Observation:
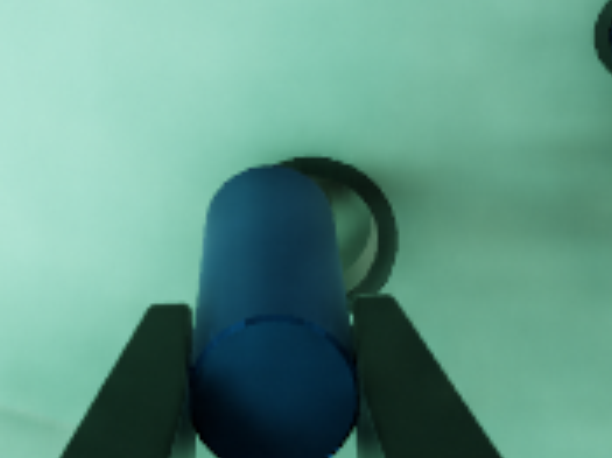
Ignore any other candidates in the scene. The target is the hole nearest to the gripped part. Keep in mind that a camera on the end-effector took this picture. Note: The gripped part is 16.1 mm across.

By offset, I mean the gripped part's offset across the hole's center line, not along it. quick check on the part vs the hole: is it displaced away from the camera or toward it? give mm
toward the camera, 3.7 mm

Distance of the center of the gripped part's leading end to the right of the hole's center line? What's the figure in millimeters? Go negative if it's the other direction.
-4.8

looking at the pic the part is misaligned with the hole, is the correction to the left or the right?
to the right

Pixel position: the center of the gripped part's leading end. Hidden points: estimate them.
(269, 226)

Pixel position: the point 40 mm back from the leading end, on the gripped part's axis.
(273, 358)

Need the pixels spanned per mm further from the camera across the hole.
7.6

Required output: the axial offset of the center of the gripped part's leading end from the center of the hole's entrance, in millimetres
3.1 mm

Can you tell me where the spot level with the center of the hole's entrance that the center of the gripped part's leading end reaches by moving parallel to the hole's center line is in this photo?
(269, 218)
